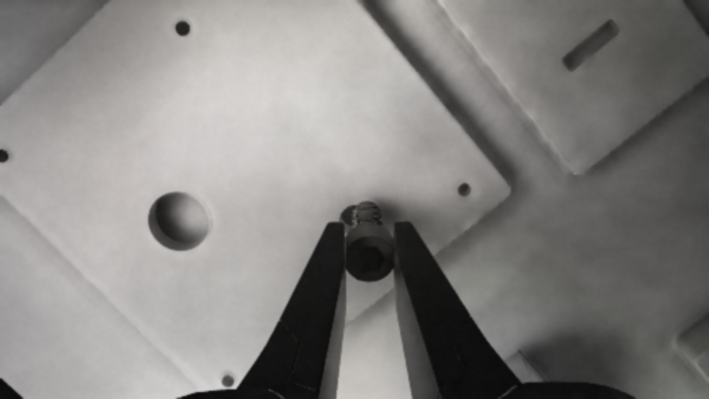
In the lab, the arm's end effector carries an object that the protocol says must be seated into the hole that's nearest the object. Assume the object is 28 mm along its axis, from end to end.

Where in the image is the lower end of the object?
(366, 213)
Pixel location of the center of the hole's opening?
(355, 220)
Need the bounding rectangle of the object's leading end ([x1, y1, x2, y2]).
[351, 200, 380, 227]
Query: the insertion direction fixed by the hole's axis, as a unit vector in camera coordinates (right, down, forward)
[-0.01, -0.25, 0.97]
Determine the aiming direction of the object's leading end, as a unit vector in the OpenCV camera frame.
[-0.02, -0.37, 0.93]
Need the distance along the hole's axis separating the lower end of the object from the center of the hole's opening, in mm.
2.0 mm
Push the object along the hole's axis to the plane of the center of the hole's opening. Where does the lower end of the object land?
(365, 211)
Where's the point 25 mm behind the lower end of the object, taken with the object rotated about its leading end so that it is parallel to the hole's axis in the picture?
(369, 241)
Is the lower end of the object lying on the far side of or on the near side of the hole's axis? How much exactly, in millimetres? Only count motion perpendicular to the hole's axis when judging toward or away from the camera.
Near side, 2.3 mm
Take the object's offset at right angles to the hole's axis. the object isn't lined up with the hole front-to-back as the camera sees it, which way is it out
forward, toward the camera
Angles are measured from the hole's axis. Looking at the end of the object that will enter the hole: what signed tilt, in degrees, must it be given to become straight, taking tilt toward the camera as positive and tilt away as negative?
-7°
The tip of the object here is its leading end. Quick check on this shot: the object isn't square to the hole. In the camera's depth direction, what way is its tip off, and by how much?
Toward the camera, 7°
